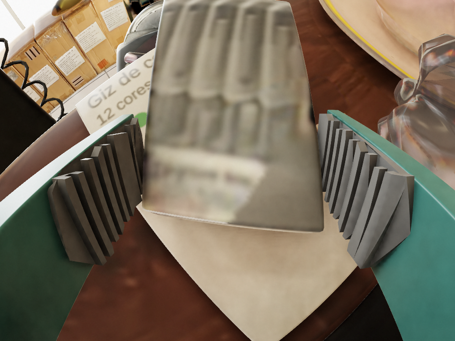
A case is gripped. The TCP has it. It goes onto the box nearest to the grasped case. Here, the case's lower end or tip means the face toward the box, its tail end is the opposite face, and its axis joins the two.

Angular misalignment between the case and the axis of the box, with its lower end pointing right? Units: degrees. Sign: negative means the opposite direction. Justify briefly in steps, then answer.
Lower end at [231, 106]
10 mm back along its center line: [230, 95]
If it were straight, that would be at [230, 90]
The difference has a component of 1.0 px left
At about 2.74 px/mm, that's 1.0 / 2.74 = 0.4 mm
Its tail end leans asin(0.4 / 10) = 2° that way, so its lower end points right
Answer: 2
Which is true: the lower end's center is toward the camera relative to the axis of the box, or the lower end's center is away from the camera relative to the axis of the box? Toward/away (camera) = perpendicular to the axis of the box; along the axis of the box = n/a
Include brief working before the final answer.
Lower end at [231, 106], box at [204, 157]
Gap along the axis ≈ 23.5 mm
Pushed straight on, it lands at [232, 133]
Its miss has a component of 18.8 px away from the camera
Scale that way ≈ 1.88 px/mm
Offset = 18.8 / 1.88 = 10.0 mm
Answer: Away
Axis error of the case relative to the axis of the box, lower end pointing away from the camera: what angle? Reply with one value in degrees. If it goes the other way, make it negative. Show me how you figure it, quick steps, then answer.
If it were straight, the case would be seen about 35° from end-on
It's seen about 24° from end-on
Its tail end leans 35 - 24 = 11° toward the camera, so its lower end points away from the camera
Answer: 11
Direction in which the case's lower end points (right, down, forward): [0.07, 0.20, 0.98]
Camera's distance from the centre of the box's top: 11.2 cm
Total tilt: 11°
